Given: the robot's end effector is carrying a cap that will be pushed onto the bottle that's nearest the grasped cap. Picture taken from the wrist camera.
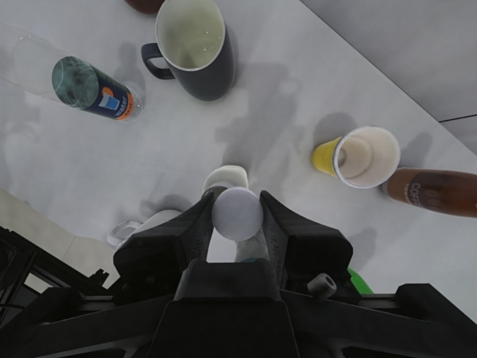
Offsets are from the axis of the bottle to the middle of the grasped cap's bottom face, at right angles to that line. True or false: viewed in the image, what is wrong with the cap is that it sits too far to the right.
True

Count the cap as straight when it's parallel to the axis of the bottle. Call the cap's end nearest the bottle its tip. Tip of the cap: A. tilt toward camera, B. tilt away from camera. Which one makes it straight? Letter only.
A

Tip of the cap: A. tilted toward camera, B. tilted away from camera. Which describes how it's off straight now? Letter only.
B
